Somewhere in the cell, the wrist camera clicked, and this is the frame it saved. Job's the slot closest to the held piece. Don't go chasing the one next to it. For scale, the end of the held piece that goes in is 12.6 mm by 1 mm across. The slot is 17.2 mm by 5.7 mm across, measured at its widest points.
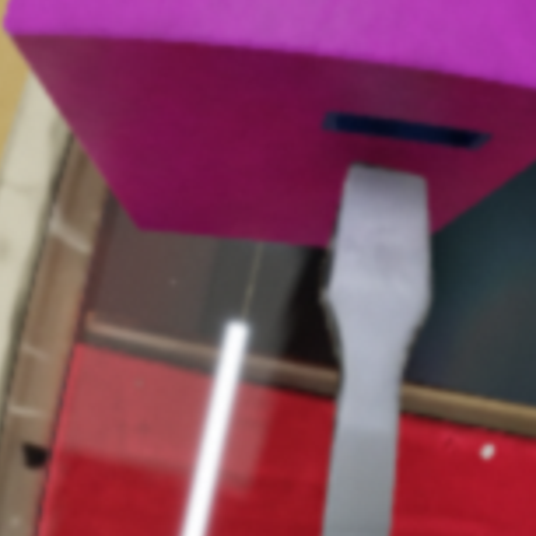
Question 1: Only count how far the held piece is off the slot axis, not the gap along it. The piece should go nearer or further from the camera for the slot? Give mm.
Nearer, 6 mm.
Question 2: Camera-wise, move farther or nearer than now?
Nearer
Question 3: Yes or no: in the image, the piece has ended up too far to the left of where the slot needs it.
Yes
